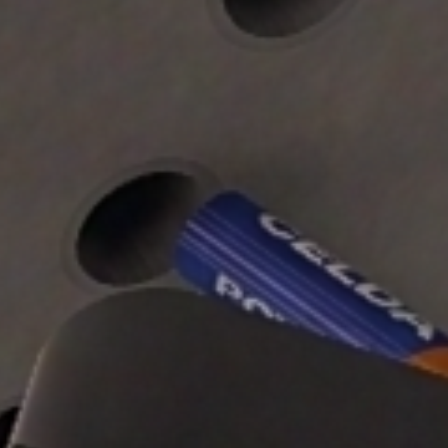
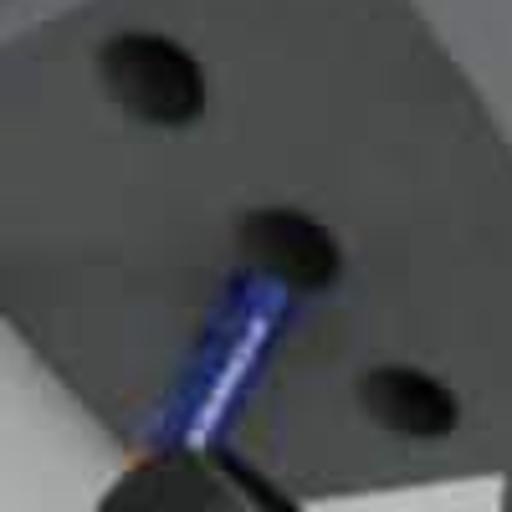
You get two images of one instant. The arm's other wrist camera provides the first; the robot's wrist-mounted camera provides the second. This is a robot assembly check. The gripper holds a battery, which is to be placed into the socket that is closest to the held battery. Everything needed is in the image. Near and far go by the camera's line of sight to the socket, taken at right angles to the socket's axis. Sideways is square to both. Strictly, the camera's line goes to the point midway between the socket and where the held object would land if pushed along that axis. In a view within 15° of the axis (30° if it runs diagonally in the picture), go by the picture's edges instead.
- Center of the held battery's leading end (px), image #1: (207, 232)
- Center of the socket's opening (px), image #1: (144, 229)
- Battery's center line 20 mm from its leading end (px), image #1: (353, 335)
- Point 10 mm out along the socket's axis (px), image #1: (184, 294)
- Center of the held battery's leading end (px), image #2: (268, 287)
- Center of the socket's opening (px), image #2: (288, 251)
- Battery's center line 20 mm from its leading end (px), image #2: (200, 409)
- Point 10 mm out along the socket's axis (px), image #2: (261, 300)
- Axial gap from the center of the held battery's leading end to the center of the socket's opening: 3.1 mm
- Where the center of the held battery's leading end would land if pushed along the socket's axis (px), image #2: (276, 273)
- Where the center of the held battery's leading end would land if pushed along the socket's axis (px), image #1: (194, 213)
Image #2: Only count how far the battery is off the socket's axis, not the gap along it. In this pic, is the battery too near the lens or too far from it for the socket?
Too far
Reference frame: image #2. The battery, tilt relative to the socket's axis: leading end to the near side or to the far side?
Near side
